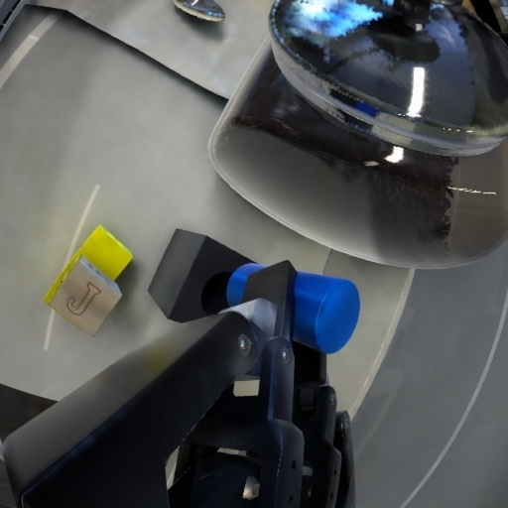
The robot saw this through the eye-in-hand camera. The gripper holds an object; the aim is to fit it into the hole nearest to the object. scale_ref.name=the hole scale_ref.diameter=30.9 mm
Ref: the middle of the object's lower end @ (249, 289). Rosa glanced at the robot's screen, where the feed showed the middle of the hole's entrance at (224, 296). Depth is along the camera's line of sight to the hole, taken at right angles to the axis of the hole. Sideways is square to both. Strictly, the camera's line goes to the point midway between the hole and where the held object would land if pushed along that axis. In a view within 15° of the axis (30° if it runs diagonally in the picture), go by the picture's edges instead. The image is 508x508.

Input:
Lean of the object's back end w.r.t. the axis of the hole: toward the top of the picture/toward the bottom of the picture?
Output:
Up
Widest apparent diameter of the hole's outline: 50 px
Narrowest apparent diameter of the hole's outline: 42 px
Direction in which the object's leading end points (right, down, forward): [-0.59, -0.07, 0.81]
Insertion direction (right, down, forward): [-0.57, -0.16, 0.81]
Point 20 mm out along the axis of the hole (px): (241, 306)
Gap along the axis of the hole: 21 mm
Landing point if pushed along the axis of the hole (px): (229, 280)
